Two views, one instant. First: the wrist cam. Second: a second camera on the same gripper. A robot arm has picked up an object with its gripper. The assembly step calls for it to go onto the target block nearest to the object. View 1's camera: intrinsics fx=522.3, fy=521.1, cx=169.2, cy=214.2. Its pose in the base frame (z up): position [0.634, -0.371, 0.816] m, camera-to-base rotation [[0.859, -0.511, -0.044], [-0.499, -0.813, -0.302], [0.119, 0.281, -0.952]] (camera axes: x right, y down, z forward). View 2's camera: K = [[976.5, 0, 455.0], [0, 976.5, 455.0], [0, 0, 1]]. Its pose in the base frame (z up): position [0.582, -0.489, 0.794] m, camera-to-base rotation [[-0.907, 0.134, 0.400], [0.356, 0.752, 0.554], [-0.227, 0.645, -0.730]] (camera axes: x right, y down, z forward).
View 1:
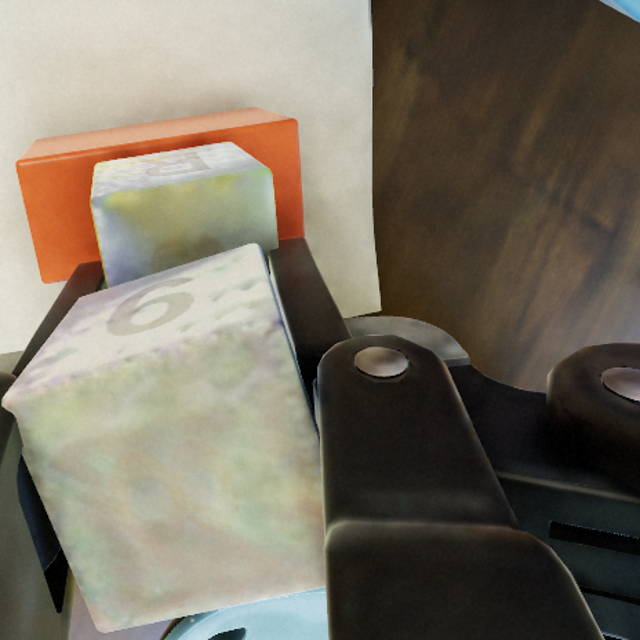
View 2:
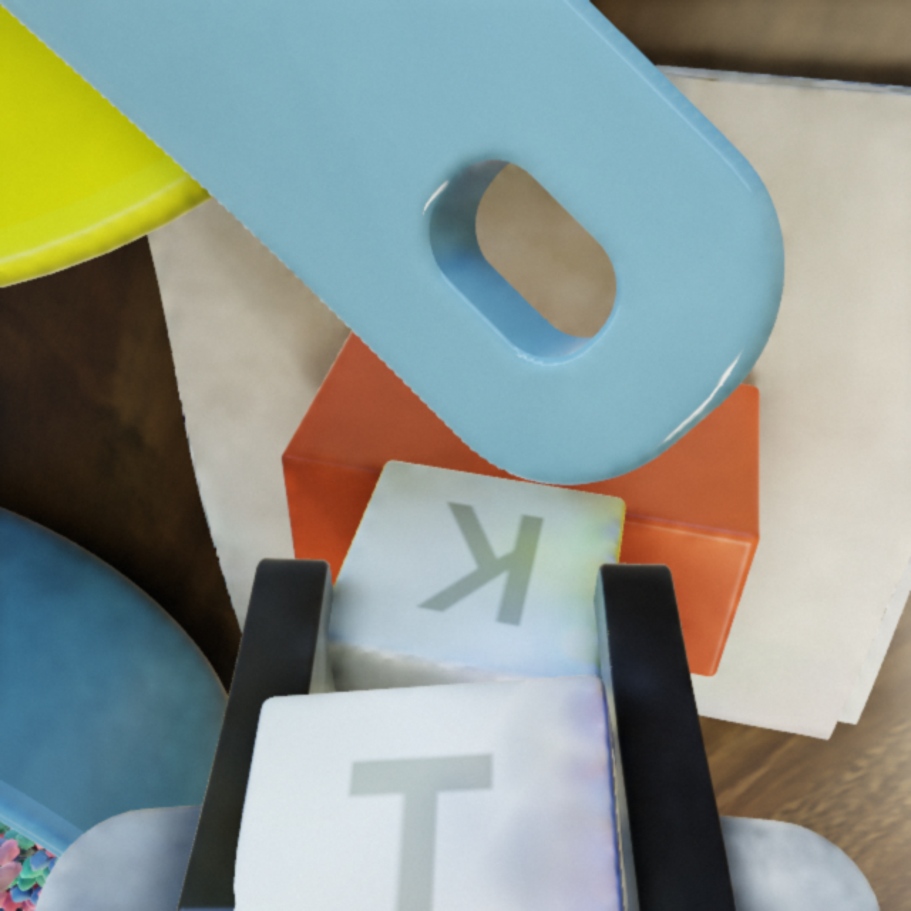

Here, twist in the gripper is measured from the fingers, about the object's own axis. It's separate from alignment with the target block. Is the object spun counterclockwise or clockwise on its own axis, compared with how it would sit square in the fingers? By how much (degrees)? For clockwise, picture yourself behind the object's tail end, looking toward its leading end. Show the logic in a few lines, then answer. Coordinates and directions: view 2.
Across its leading end, its midline runs from (310, 765) to (616, 749)
Square in the fingers, that would run from (304, 753) to (616, 761)
So it's rolled about 10° counterclockwise
Final answer: Counterclockwise, 10°

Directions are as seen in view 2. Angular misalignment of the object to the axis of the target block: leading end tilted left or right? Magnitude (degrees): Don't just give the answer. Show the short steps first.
Leading end at (459, 757)
10 mm back along its center line: (455, 865)
If it were straight, that would be at (433, 857)
The difference has a component of 23.7 px right
At about 11.49 px/mm, that's 23.7 / 11.49 = 2.1 mm
Its tail end leans asin(2.1 / 10) = 12° that way, so its leading end points left
Final answer: Left, 12°

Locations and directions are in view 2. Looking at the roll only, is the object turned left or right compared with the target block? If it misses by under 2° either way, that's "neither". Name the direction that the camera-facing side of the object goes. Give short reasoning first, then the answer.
Across its leading end, its midline runs from (310, 765) to (616, 749)
Matched to the target block, that would run from (303, 752) to (616, 761)
So it's rolled about 11° left
Final answer: Left

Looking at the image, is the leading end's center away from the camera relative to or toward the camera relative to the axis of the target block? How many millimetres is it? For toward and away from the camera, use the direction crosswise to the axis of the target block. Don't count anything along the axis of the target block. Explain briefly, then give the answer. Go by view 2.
View 2: leading end at (459, 757), target block at (450, 746)
View 1: leading end at (195, 354), target block at (194, 268)
Let g be the gap along the axis, d the offset away from view 2's camera, and s the offset to the right in view 2
s ≈ 1.1 mm
In view 2 it looks 0.7 mm out along the axis: 0.86 g + 0.51 d = 0.7
In view 1 it looks 12.4 mm out along the axis: 0.41 g - 0.85 d - 0.34 s = 12.4
Solving: g = 7.6 mm, d = -11.4 mm
Final answer: Toward, 11.4 mm

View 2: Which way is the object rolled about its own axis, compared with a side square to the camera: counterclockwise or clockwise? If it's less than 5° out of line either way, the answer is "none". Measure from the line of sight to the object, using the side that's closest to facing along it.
Counterclockwise

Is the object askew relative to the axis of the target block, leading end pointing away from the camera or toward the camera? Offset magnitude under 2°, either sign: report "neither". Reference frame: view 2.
Toward

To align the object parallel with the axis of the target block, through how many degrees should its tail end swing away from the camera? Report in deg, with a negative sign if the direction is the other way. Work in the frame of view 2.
-5
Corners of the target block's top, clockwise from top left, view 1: (88, 198), (274, 167), (287, 329), (120, 362)
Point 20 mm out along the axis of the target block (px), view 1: (220, 327)
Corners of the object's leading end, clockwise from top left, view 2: (258, 691), (603, 668), (627, 812), (351, 823)
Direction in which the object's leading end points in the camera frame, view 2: [0.03, -0.75, 0.67]
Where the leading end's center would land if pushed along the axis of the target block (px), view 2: (476, 690)
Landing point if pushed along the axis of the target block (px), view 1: (187, 330)

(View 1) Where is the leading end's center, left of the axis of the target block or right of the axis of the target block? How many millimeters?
Left, 4.6 mm

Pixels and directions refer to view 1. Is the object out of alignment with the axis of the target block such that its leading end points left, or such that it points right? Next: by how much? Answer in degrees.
Right, 10°

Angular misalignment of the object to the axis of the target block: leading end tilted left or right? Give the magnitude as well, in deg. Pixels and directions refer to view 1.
Right, 10°

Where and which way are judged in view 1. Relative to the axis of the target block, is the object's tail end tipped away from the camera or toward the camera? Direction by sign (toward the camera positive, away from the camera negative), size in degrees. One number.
9
